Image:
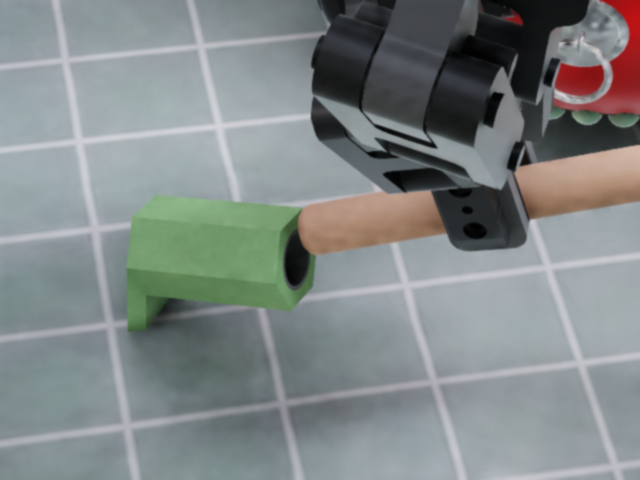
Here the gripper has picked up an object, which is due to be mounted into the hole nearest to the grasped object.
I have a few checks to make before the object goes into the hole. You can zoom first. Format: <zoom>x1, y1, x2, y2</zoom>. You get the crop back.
<zoom>250, 90, 500, 340</zoom>
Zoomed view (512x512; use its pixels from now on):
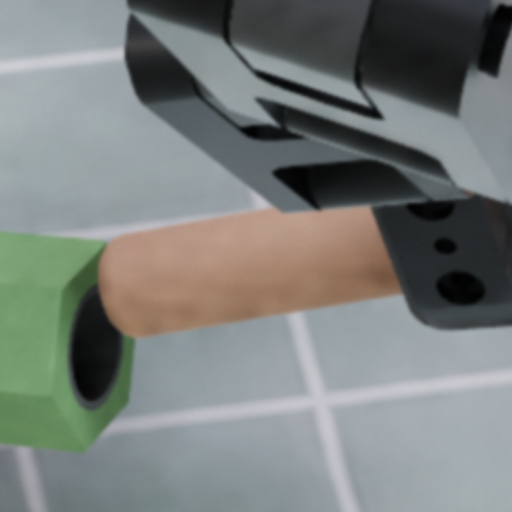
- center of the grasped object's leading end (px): [114, 289]
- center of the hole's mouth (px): [96, 346]
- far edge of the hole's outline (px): [119, 348]
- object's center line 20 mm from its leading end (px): [240, 267]
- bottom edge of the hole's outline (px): [90, 401]
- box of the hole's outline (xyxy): [71, 292, 119, 401]
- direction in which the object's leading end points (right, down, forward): [-0.89, 0.15, 0.43]
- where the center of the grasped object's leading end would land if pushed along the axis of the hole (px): [85, 286]
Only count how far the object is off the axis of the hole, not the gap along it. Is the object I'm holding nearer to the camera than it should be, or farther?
It's nearer than it should be.
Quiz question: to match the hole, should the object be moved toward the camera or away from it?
Away from it
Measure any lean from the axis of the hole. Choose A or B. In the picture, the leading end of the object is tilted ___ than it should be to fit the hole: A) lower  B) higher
A
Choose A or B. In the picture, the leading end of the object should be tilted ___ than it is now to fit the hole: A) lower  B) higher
B
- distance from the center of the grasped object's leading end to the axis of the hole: 10.2 mm
